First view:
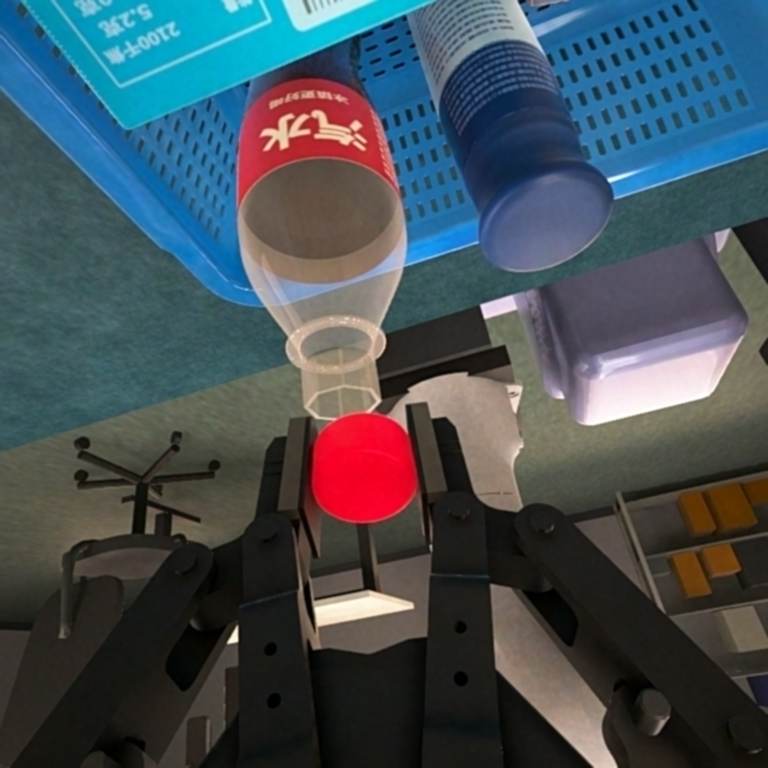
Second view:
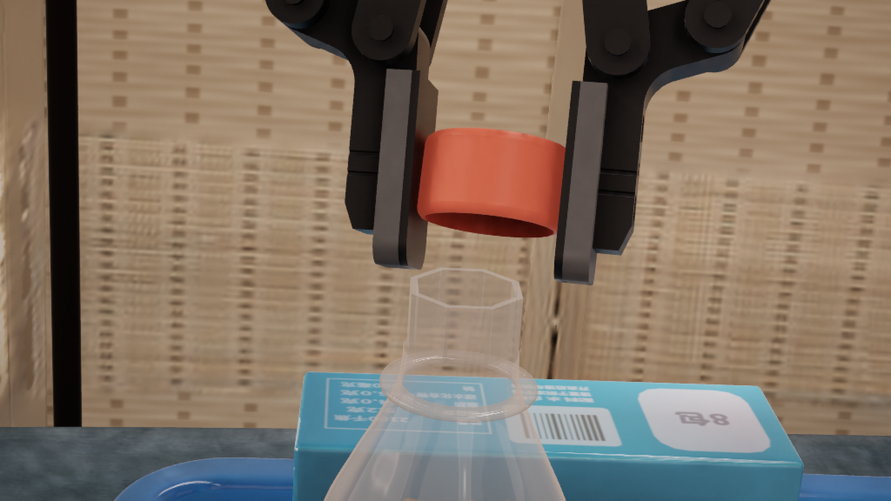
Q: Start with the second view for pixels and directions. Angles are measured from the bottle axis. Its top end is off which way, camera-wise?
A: Away from the camera.

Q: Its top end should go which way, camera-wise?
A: Toward the camera.

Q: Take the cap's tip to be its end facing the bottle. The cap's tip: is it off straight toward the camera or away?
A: Toward, by 27°.

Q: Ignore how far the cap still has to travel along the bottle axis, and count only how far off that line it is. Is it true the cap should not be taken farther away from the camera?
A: No

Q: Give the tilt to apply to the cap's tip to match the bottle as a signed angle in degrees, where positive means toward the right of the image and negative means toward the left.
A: +3°

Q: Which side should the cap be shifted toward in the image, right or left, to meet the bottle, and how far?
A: Left, 3.6 mm

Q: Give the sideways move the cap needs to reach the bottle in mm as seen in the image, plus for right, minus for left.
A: -3.6 mm

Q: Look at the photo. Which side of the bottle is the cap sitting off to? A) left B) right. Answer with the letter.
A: B
